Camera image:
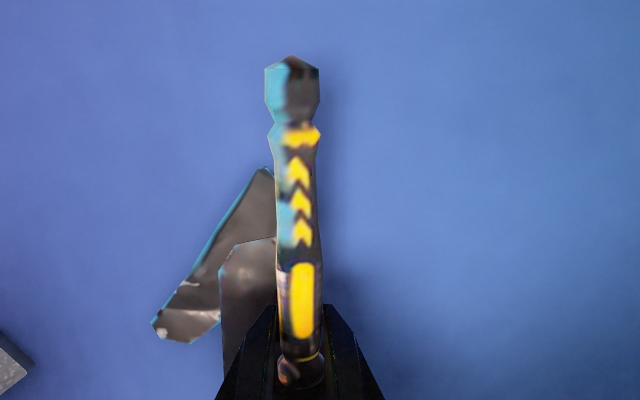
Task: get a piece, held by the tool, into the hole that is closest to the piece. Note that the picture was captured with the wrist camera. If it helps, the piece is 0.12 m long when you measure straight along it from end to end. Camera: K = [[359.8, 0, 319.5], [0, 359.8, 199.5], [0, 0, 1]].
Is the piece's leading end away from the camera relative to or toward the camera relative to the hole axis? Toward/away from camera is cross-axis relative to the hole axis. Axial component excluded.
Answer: Away
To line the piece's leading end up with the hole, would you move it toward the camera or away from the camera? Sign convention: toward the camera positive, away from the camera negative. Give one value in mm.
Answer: 3
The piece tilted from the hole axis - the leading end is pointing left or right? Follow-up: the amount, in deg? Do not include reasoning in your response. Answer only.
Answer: Left, 1 deg
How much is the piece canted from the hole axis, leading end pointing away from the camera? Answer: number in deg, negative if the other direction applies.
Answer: -2
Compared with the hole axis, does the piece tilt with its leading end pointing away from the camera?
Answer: No
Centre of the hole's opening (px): (301, 382)
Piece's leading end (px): (301, 374)
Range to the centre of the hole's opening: 16.1 cm
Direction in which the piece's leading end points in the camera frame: [0.00, 0.91, 0.42]
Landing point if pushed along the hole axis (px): (301, 376)
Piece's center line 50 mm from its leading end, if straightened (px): (295, 275)
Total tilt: 2 deg
